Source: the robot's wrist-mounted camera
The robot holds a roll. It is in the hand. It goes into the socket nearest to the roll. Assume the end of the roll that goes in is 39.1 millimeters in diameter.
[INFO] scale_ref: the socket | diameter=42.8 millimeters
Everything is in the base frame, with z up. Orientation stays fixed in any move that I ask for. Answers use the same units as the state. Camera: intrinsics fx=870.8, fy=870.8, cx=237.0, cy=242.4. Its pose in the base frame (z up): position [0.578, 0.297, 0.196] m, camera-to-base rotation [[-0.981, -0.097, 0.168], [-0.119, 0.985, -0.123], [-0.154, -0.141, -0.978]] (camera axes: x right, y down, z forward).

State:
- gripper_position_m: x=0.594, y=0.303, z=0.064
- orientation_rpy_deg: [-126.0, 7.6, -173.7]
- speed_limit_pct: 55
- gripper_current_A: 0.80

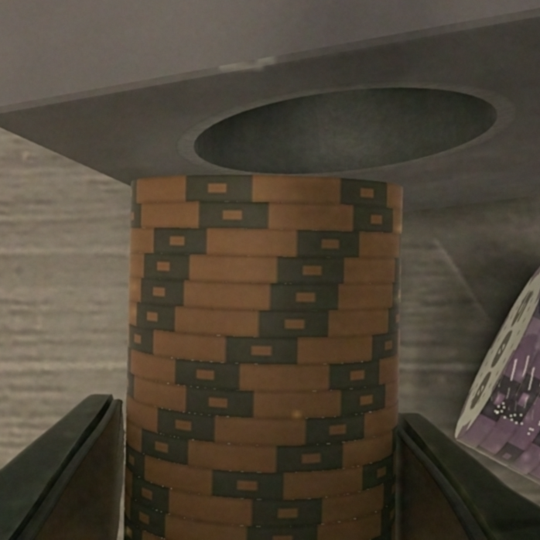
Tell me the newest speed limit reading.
55%

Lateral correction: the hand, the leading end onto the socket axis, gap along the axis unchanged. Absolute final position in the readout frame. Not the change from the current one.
x=0.583, y=0.301, z=0.065
